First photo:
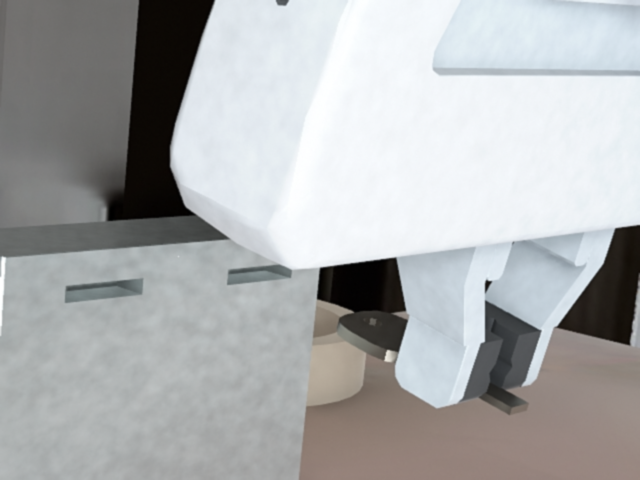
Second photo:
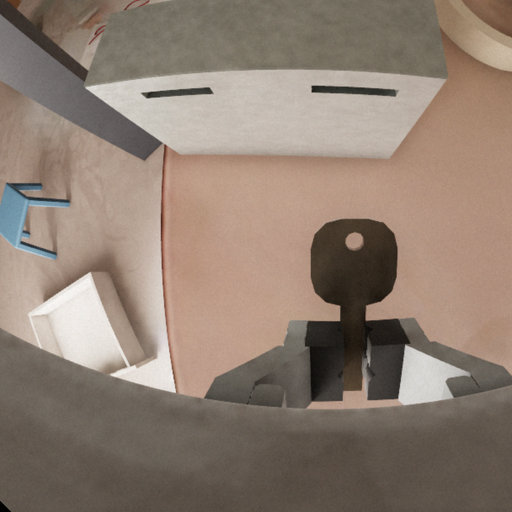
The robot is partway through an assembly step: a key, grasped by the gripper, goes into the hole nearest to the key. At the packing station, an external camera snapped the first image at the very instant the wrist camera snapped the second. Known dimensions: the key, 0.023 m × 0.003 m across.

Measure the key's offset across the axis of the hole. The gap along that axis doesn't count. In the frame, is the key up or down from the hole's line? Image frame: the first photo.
It's down from the line in the frame.
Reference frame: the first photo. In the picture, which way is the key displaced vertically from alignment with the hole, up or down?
Down
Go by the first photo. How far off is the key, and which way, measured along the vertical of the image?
3.9 mm toward the bottom
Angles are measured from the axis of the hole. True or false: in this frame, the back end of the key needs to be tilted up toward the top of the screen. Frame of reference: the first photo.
True
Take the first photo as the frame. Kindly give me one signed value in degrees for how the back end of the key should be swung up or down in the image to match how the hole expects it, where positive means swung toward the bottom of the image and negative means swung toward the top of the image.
-10°
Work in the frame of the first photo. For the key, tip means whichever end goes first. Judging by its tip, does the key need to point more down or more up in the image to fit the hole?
down
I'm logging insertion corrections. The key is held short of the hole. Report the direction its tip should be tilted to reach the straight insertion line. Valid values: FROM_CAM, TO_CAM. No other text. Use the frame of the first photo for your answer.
FROM_CAM
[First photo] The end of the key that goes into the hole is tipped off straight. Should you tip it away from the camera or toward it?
away
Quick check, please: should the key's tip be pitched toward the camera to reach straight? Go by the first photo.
No
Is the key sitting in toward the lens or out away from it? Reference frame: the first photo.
out
